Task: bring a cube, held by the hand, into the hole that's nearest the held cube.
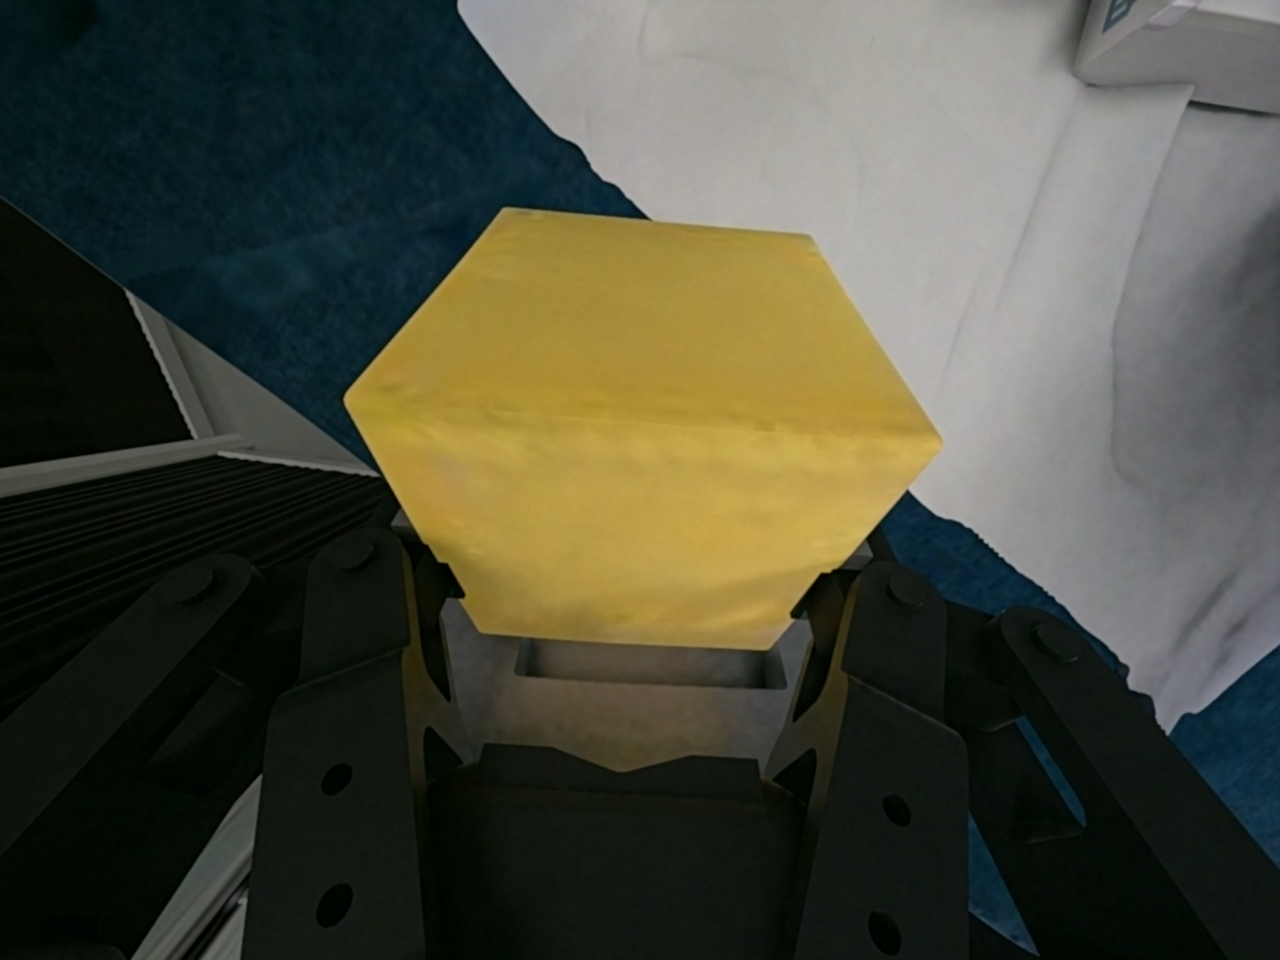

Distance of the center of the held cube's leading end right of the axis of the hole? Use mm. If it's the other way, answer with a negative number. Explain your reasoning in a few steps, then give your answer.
Leading end at [632, 525], hole at [652, 571]
Gap along the axis ≈ 26.1 mm
Pushed straight in, it lands at [628, 579]
Its miss has a component of 23.7 px left
Scale that way ≈ 2.94 px/mm
Offset = 23.7 / 2.94 = 8.1 mm
Answer: -8.1

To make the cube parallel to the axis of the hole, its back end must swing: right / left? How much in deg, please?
1° left

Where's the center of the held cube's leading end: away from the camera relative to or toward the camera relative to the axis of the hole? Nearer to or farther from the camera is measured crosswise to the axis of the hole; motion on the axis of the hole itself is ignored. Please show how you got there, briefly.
Leading end at [632, 525], hole at [652, 571]
Gap along the axis ≈ 26.1 mm
Pushed straight in, it lands at [628, 579]
Its miss has a component of 10.5 px toward the camera
Scale that way ≈ 2.42 px/mm
Offset = 10.5 / 2.42 = 4.3 mm
Answer: Toward

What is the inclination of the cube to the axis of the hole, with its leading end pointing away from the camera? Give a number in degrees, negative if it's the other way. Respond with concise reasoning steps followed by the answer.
Leading end at [632, 525]
50 mm back along its center line: [645, 386]
If it were straight, that would be at [645, 368]
The difference has a component of 15.0 px toward the camera
At about 2.2 px/mm, that's 15.0 / 2.2 = 6.8 mm
Its back end leans asin(6.8 / 50) = 8° that way, so its leading end points away from the camera
Answer: 8

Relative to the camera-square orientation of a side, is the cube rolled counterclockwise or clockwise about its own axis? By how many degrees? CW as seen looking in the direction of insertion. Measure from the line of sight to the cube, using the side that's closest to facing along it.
1° counterclockwise
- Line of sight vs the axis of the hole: 37°
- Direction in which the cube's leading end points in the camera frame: [-0.07, 0.66, 0.75]
